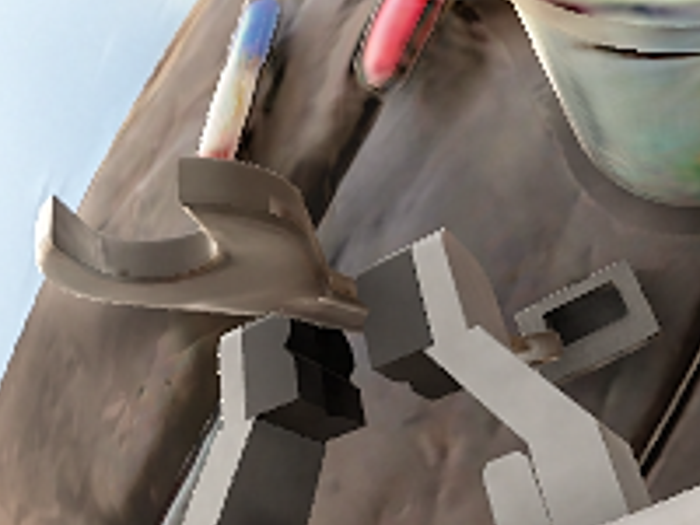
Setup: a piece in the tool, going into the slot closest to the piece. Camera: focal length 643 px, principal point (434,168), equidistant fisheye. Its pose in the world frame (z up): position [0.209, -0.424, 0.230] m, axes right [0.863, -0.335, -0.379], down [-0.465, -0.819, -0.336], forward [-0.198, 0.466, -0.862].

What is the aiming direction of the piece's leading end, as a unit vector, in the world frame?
[0.00, 0.01, -1.00]

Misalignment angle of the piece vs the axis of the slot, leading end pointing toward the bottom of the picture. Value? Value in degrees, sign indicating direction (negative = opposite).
-1

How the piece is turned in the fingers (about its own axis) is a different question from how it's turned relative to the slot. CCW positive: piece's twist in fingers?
-9°

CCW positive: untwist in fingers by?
+9°

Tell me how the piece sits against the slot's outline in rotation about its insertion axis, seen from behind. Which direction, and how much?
Clockwise, 9 degrees

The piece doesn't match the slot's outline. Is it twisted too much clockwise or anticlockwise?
clockwise

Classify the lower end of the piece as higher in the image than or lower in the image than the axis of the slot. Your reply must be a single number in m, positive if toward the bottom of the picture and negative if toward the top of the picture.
0.0120

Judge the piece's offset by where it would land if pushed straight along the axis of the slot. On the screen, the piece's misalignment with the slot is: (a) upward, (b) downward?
(b) downward

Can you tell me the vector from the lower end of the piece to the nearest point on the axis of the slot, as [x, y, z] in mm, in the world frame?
[20.1, 5.1, 0.0]

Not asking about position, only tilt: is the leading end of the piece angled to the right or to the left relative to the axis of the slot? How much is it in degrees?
0°

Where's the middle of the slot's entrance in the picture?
(585,314)

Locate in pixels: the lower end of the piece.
(536,353)

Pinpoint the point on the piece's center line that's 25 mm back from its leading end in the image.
(516,348)

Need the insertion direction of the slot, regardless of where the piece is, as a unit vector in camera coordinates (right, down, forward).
[0.38, 0.34, 0.86]

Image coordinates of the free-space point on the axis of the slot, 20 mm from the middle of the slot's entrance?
(575,306)

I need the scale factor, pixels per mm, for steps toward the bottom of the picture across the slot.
2.9

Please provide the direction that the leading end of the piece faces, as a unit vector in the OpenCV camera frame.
[0.38, 0.33, 0.87]

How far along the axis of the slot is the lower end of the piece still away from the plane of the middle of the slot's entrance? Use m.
Can't tell exactly from nearly end-on: probably 0.0000 to 0.0090 m. A side view would help.

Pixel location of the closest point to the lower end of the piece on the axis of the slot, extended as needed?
(584,314)

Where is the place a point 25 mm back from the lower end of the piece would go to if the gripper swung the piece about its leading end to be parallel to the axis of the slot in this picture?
(516,348)

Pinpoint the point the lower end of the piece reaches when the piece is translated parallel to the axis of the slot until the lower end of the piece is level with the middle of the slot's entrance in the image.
(537,354)
